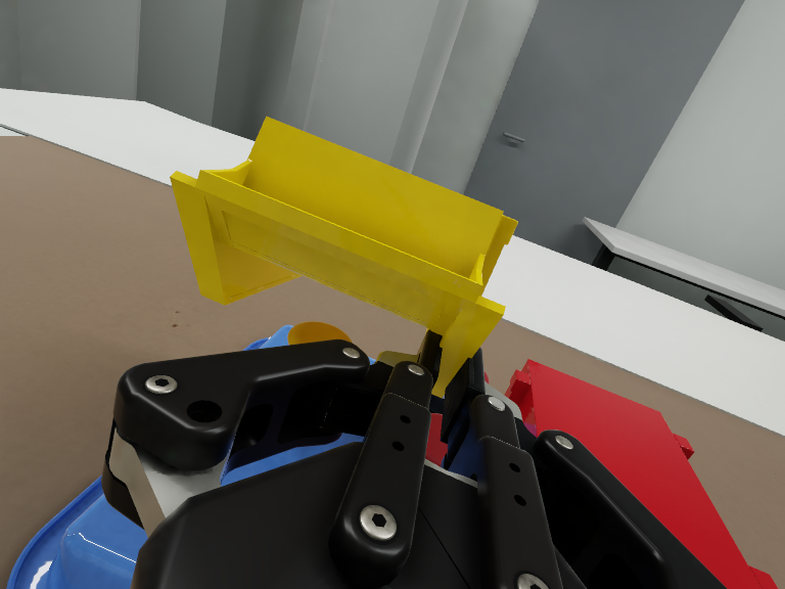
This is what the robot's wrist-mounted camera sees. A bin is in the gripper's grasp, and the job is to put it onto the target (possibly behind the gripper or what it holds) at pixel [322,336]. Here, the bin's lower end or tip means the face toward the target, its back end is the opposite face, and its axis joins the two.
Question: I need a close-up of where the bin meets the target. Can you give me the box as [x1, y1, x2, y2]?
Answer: [80, 110, 520, 550]
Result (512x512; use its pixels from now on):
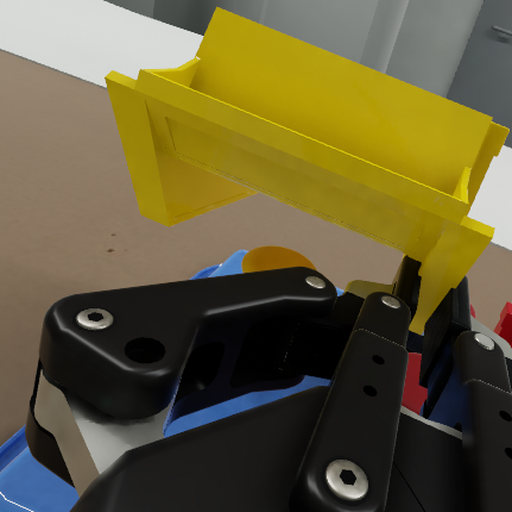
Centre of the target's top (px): (282, 263)
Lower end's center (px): (320, 233)
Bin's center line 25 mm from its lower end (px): (338, 186)
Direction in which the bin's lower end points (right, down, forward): [-0.37, 0.91, 0.21]
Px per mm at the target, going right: 2.0
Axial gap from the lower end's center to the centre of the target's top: 2.35 cm
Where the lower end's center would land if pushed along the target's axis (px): (308, 271)
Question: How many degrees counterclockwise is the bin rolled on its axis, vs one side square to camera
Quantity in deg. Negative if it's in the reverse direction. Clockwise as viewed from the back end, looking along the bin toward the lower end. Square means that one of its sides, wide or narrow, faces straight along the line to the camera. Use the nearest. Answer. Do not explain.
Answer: -7
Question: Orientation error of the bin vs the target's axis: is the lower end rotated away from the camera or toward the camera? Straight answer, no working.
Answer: Toward
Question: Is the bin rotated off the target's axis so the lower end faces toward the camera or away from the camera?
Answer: Toward
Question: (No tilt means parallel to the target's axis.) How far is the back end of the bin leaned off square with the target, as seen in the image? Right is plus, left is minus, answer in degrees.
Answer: 4°
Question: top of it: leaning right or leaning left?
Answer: right
